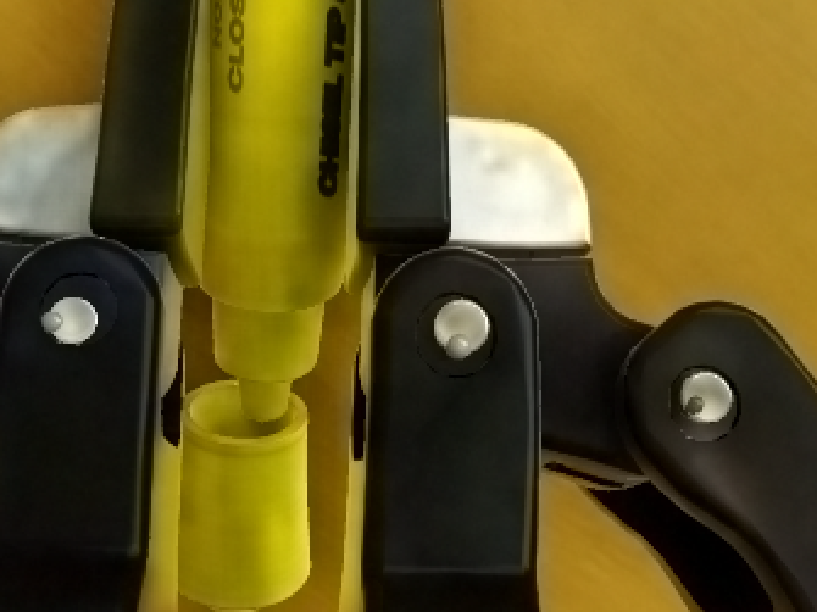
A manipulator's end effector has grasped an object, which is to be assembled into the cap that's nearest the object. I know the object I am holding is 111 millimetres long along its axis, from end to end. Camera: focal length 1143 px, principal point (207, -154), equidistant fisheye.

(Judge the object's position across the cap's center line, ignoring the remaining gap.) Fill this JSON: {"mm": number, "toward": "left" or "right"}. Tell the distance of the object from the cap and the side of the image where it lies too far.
{"mm": 2.3, "toward": "right"}
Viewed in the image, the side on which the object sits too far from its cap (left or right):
Right
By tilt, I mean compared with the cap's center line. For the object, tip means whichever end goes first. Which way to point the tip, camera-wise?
Toward the camera.
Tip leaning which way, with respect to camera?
Away from the camera.
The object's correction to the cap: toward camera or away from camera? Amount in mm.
Away from camera, 5.2 mm.
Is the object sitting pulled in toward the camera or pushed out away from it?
Pulled in toward the camera, 5.2 mm.
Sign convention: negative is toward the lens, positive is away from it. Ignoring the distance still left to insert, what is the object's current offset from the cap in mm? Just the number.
-5.2
